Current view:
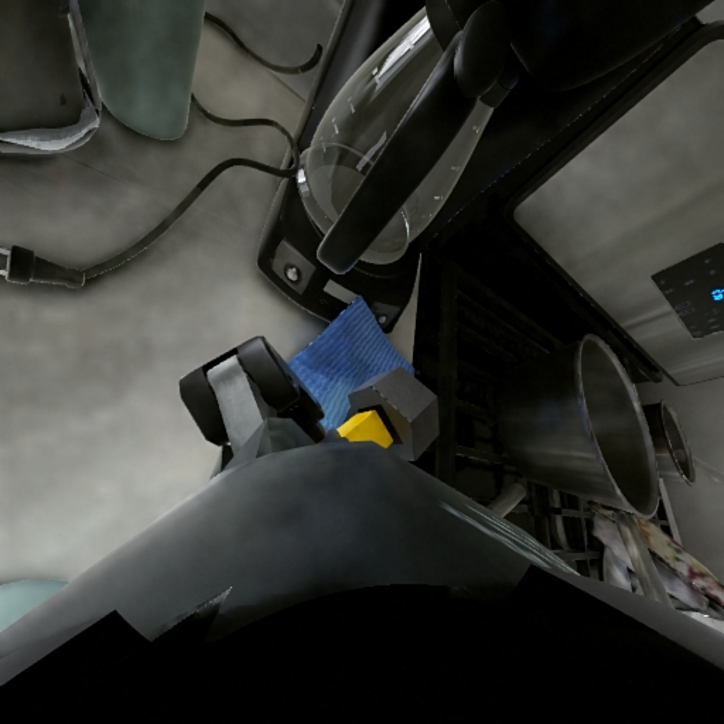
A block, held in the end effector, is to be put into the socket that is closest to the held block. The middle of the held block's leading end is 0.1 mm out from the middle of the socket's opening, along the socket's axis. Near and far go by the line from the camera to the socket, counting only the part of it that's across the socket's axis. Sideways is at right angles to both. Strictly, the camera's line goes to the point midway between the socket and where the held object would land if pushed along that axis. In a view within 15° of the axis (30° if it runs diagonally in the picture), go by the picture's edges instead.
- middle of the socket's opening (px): (378, 425)
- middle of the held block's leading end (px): (374, 426)
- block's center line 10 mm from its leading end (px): (365, 434)
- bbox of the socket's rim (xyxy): [356, 404, 403, 444]
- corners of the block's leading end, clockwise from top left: (356, 413), (375, 409), (394, 441), (373, 442)
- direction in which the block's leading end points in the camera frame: [0.69, -0.43, 0.59]
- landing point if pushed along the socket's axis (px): (374, 426)

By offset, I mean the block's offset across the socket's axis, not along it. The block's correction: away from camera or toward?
Toward the camera.

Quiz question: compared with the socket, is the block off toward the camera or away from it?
Away from it

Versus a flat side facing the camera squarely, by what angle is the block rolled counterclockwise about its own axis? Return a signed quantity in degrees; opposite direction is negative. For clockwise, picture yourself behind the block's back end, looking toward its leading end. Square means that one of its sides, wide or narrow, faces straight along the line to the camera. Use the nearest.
-17

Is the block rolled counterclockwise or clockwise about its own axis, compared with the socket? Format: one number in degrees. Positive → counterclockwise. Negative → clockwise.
1
